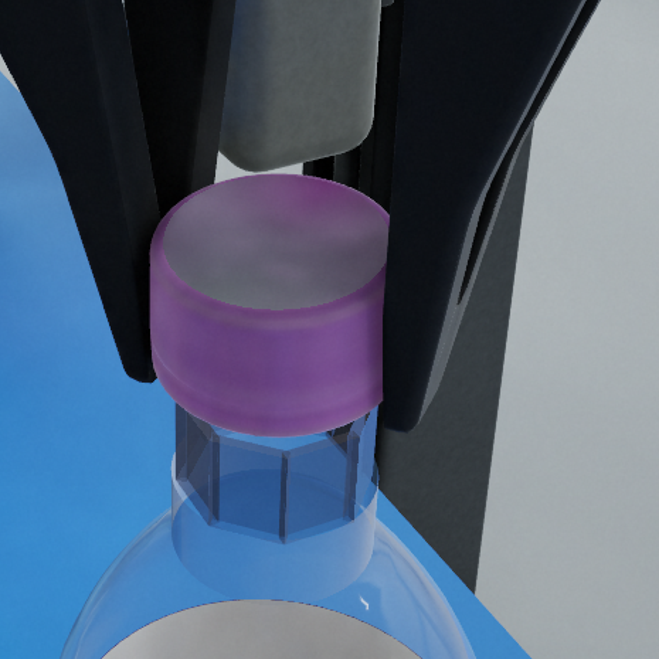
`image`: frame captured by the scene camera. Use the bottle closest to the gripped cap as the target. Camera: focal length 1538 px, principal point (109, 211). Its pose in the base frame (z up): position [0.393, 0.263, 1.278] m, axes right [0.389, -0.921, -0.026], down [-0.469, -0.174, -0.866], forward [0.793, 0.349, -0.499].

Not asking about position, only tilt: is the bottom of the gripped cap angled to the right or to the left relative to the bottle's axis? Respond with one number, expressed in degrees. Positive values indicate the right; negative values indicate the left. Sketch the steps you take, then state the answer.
Bottom at (276, 352)
10 mm back along its center line: (276, 286)
If it were straight, that would be at (279, 282)
The difference has a component of 2.7 px to the left
At about 8.58 px/mm, that's 2.7 / 8.58 = 0.3 mm
Its tail end leans asin(0.3 / 10) = 2° that way, so its bottom points to the right
Answer: 2

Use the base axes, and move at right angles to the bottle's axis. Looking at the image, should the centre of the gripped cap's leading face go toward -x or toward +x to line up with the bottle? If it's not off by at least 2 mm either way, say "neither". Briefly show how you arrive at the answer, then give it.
Move to the right ≈ 0.2 mm, along [0.28, -0.96, 0.00]
Move away from the viewer ≈ -0.4 mm, along [0.96, 0.28, 0.00]
x: 0.2 × 0.28 + -0.4 × 0.96 = -0.3 mm
Answer: neither

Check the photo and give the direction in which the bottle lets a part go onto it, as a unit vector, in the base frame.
[0.00, 0.00, -1.00]

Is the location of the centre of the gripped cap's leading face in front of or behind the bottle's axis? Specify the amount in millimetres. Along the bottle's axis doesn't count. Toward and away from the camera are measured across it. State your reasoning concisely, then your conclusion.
Bottom at (276, 352), bottle at (277, 394)
Gap along the axis ≈ 6.0 mm
Pushed straight on, it lands at (275, 392)
Its miss has a component of 1.9 px away from the viewer
Scale that way ≈ 4.9 px/mm
Offset = 1.9 / 4.9 = 0.4 mm
Answer: 0.4 mm behind

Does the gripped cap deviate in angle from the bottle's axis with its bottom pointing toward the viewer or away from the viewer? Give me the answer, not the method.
away

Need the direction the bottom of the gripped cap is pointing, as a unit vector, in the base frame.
[0.10, 0.00, -1.00]

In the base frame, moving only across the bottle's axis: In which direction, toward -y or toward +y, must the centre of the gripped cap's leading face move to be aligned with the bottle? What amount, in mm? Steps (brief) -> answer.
Move to the right ≈ 0.2 mm, along [0.28, -0.96, 0.00]
Move away from the viewer ≈ -0.4 mm, along [0.96, 0.28, 0.00]
y: 0.2 × -0.96 + -0.4 × 0.28 = -0.3 mm
Answer: 0.3 mm -y

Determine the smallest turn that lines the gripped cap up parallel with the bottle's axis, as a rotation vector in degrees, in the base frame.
[0, 6, 0]

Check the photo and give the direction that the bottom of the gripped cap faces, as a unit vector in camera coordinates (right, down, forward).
[0.07, 0.82, 0.57]

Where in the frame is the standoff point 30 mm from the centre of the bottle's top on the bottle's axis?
(284, 179)

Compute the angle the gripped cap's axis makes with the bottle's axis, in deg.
6
